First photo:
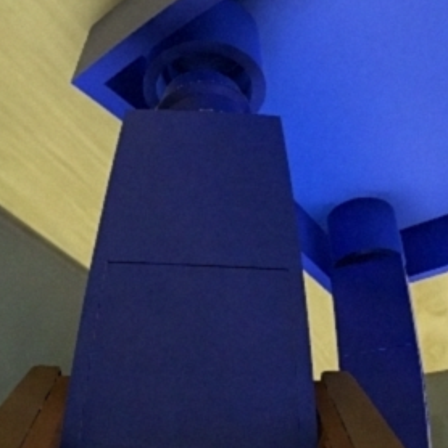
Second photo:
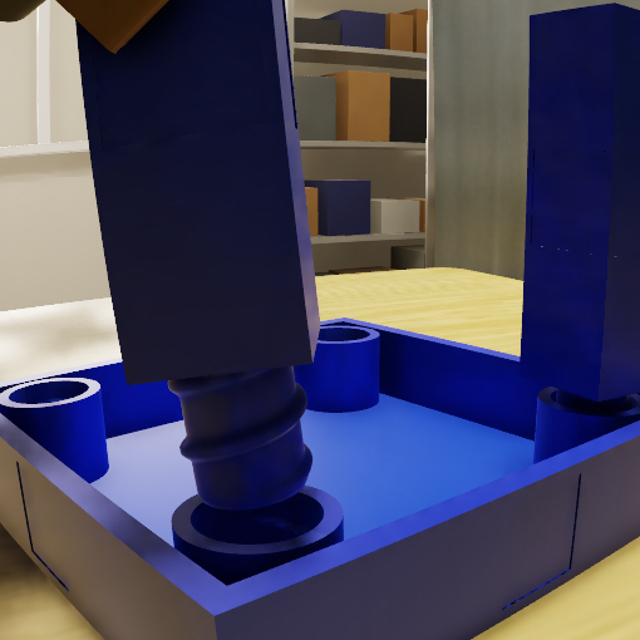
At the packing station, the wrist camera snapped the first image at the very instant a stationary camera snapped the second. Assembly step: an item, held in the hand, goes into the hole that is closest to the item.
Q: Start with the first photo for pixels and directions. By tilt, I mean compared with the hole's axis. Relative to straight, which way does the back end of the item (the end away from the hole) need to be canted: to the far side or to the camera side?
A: Far side
